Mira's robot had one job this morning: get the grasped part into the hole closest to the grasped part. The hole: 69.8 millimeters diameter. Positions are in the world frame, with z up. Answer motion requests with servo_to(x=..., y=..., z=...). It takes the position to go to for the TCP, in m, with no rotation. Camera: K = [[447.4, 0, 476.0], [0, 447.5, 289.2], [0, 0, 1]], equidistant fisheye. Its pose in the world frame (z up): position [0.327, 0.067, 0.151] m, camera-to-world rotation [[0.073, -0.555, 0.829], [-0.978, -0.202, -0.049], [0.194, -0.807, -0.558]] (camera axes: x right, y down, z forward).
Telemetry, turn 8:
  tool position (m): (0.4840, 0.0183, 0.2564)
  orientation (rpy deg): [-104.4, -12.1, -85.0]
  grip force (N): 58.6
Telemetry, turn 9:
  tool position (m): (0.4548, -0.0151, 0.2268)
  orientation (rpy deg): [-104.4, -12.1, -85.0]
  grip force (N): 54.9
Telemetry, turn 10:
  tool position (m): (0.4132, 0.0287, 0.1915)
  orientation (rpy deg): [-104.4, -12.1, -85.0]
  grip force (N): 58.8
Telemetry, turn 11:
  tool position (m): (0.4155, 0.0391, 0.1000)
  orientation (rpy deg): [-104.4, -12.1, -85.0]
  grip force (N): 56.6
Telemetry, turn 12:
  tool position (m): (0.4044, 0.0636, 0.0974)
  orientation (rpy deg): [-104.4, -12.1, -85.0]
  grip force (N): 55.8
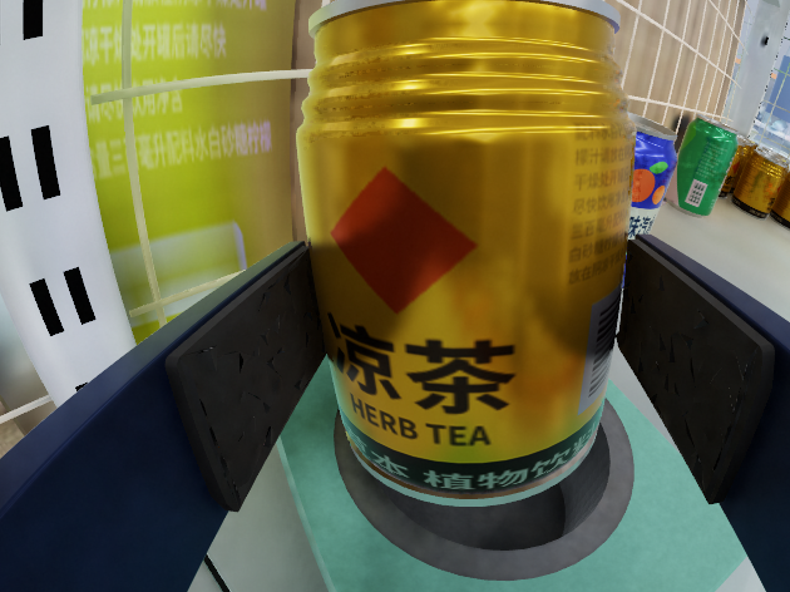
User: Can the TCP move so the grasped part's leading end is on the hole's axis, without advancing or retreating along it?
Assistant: servo_to(x=0.4049, y=0.0561, z=0.0974)
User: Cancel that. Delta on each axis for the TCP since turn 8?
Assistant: (-0.0796, 0.0453, -0.1590)
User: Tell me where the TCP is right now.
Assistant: (0.4044, 0.0636, 0.0974)
